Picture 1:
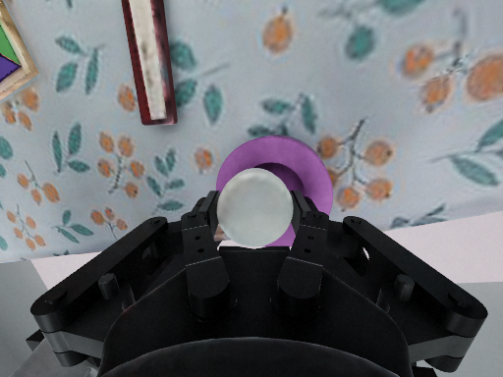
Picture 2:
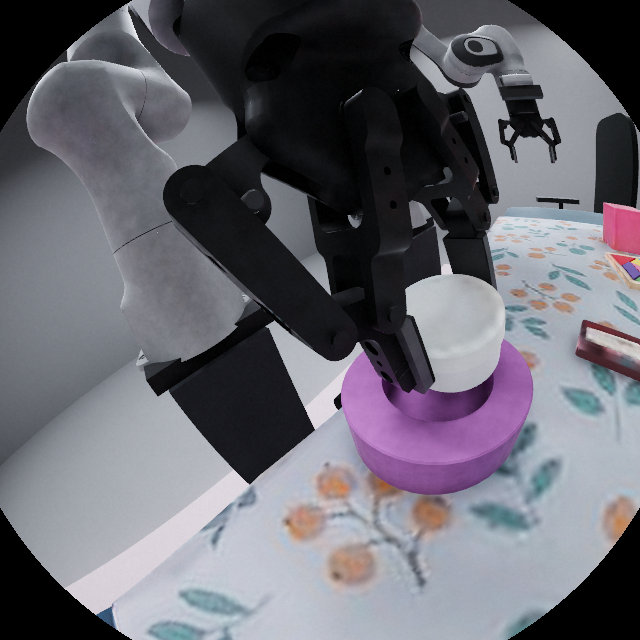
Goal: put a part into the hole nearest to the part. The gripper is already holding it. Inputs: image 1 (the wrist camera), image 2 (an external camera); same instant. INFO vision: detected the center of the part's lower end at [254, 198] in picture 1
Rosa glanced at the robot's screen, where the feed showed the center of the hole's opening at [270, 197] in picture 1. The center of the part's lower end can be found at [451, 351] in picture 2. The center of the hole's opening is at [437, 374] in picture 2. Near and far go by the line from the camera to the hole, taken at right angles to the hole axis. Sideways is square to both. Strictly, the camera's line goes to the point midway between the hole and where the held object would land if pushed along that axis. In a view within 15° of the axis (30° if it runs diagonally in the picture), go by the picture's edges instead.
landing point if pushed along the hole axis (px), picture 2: [451, 361]
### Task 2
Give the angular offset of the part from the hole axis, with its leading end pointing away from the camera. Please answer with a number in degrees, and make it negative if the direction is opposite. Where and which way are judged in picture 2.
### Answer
11
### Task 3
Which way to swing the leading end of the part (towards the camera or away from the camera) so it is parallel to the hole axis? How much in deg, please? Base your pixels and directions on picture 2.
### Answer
towards, 11°
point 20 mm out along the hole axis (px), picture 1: [266, 205]
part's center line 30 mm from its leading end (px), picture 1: [254, 212]
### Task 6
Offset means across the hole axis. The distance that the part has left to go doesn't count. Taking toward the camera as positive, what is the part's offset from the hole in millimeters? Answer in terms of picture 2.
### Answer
-10 mm
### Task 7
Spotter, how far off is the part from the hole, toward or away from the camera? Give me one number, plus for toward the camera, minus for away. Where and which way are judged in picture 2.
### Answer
-10 mm
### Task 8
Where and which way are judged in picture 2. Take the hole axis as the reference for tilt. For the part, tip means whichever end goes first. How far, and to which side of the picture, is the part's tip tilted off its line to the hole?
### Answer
7° to the right
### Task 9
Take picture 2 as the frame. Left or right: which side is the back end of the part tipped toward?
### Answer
Left
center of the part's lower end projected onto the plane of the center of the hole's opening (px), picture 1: [256, 195]
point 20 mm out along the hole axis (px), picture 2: [436, 342]
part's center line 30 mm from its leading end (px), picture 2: [443, 306]
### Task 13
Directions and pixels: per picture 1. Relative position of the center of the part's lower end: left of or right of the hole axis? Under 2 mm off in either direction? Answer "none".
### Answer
left
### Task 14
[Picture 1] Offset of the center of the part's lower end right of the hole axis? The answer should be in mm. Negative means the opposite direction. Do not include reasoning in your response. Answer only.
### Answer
-11
